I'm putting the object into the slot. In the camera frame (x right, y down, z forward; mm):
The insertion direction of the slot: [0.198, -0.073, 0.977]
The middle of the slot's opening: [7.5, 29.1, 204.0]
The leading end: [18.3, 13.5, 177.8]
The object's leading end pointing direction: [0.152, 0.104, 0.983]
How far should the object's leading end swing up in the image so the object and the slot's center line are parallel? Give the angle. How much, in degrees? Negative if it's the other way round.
10
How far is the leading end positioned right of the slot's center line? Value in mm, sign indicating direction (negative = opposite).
15.6
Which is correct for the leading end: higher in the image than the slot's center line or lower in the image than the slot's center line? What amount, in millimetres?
17.5 mm higher
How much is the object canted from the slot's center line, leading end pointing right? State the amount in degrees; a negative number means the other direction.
-3
